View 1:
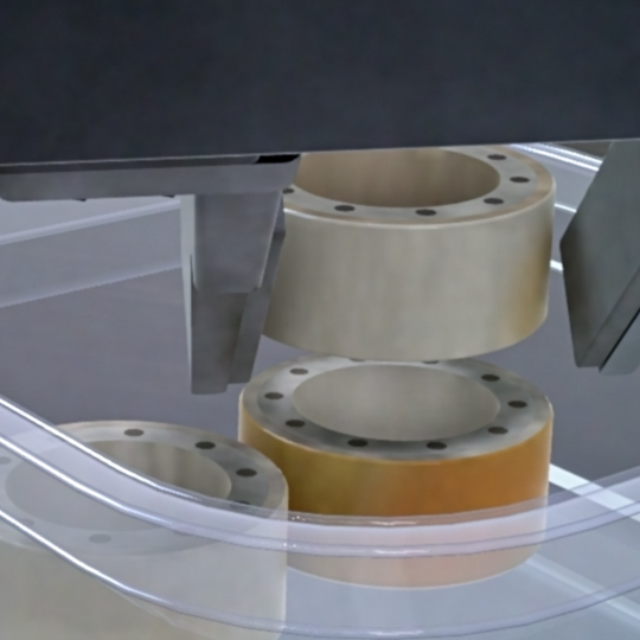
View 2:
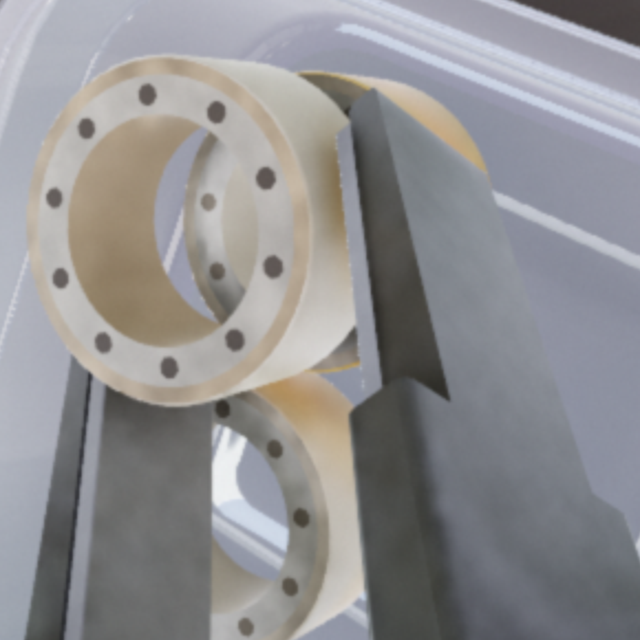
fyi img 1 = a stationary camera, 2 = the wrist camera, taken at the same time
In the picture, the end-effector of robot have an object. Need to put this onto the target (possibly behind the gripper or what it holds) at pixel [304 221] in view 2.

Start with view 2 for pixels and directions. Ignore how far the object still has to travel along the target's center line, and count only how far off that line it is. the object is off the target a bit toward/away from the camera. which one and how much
away, 1.8 mm
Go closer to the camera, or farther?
Closer.
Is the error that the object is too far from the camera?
Yes
